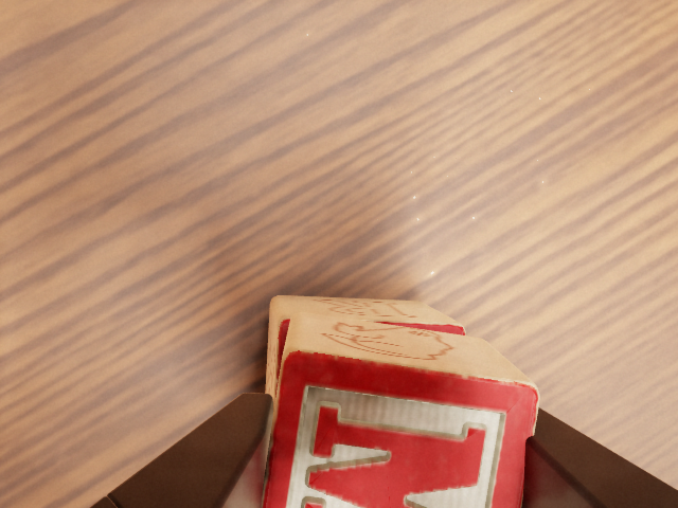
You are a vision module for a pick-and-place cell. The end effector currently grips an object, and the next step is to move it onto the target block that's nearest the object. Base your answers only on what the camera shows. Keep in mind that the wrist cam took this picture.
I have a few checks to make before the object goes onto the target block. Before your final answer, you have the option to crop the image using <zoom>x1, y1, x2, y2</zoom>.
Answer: <zoom>280, 168, 620, 508</zoom>
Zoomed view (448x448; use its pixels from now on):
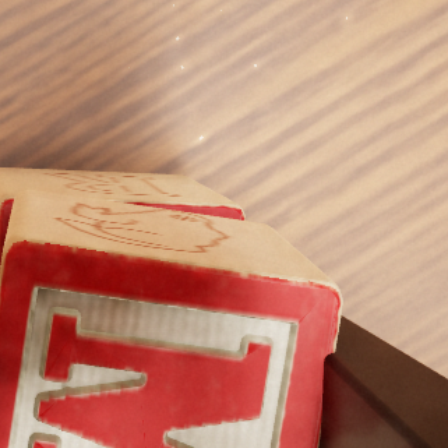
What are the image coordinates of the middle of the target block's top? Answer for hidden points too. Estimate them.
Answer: (117, 325)
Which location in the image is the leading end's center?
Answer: (126, 333)
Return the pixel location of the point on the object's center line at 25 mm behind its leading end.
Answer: (145, 409)
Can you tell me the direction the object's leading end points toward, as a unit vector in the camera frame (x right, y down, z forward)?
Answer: [-0.03, -0.07, 1.00]
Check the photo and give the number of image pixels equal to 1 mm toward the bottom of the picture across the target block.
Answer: 8.3
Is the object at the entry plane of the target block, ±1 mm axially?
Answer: No
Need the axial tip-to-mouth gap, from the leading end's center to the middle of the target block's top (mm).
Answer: 4.6 mm
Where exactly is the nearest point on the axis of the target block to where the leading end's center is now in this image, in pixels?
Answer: (124, 335)
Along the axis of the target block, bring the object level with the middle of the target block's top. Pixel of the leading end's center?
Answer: (119, 323)
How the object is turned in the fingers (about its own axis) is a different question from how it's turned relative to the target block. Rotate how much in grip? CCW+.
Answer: +6°
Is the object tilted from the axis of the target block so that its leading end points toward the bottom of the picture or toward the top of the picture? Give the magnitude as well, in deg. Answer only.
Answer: 0°
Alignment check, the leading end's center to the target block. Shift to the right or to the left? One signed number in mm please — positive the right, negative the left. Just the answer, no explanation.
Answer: -0.2
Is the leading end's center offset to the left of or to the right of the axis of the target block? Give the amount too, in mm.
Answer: Right, 0.2 mm
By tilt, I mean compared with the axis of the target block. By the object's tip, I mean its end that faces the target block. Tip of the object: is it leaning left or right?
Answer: Right.
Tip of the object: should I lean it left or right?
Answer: Left.
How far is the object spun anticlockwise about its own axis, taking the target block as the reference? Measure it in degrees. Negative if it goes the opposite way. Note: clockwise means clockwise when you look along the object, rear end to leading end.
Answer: -5
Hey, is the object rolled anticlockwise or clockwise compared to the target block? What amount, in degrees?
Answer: Clockwise, 5°
